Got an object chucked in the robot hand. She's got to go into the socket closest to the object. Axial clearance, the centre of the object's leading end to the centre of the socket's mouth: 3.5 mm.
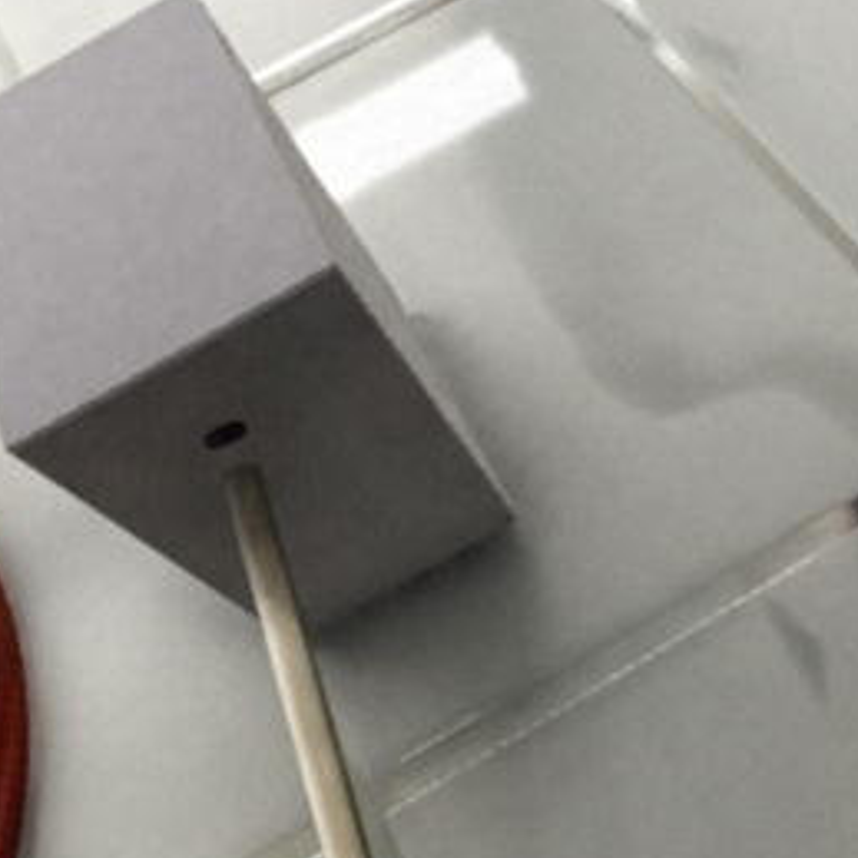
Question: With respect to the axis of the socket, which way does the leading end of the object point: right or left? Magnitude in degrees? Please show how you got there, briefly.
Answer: Leading end at (241, 473)
30 mm back along its center line: (323, 768)
If it were straight, that would be at (357, 755)
The difference has a component of 36.5 px left
At about 10.67 px/mm, that's 36.5 / 10.67 = 3.4 mm
Its tail end leans asin(3.4 / 30) = 7° that way, so its leading end points right
Answer: 7 deg right
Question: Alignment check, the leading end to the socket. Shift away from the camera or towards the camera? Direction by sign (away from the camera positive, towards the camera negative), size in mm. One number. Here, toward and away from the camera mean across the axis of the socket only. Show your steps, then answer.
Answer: Leading end at (241, 473), socket at (225, 435)
Gap along the axis ≈ 3.5 mm
Pushed straight in, it lands at (230, 445)
Its miss has a component of 11.0 px away from the camera
Scale that way ≈ 4.08 px/mm
Offset = 11.0 / 4.08 = 2.7 mm
Answer: -2.7
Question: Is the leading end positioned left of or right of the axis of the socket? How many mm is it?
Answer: 0.1 mm right
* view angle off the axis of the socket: 64 deg
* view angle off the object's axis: 66 deg
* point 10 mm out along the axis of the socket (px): (259, 518)
